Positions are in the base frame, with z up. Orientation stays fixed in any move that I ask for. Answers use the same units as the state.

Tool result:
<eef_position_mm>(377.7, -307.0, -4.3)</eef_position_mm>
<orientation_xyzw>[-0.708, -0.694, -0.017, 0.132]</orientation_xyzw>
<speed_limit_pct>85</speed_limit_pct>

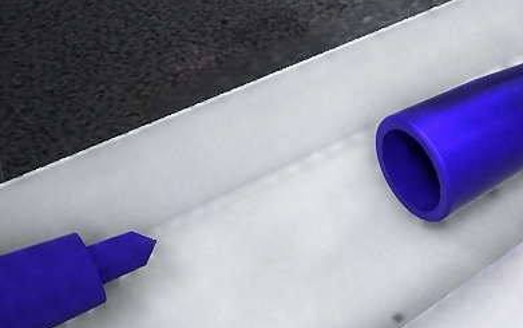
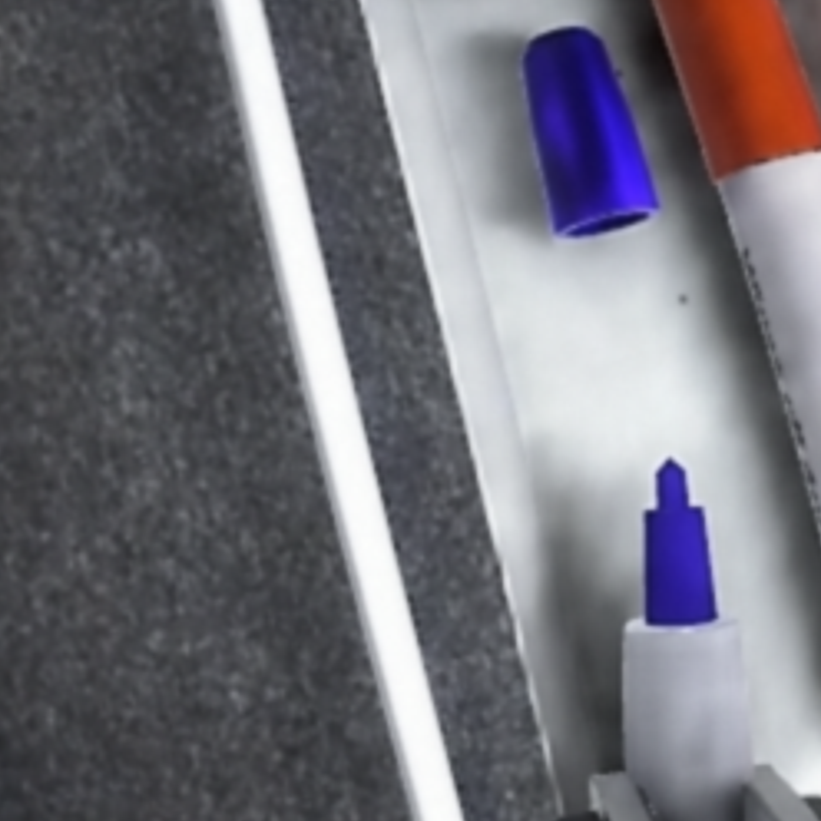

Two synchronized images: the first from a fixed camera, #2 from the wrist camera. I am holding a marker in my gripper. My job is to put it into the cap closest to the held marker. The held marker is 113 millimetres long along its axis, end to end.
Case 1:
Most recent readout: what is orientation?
[-0.708, -0.694, -0.017, 0.132]

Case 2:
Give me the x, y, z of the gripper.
(377.7, -307.0, -4.3)
